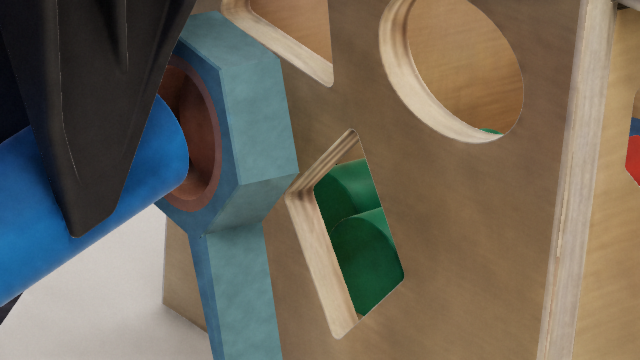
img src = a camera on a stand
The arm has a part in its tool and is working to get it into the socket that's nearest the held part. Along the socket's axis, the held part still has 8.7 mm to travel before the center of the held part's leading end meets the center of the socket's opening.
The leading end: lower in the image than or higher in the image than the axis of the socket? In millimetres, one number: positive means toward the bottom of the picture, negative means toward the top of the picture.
-1.9
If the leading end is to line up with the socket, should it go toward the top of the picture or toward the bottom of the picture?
Down
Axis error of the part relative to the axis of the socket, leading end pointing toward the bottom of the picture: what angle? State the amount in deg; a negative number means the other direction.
-18.4
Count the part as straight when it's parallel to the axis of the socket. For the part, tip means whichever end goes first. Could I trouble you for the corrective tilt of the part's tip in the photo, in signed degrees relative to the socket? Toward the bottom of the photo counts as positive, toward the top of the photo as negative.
+18.4°
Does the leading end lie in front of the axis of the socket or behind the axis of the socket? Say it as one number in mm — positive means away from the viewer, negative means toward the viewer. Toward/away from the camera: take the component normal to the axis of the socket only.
-0.2
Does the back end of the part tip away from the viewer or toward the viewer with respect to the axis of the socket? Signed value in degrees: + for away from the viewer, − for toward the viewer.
-4.0
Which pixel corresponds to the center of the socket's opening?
[177, 132]
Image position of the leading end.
[143, 130]
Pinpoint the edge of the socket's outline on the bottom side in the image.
[190, 199]
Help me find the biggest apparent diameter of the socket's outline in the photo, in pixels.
136 px
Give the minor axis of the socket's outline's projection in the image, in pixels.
70 px
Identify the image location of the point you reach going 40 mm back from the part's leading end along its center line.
[12, 216]
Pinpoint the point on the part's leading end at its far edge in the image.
[108, 139]
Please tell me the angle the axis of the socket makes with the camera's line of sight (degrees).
59.0°
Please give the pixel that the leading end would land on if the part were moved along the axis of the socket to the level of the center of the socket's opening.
[176, 124]
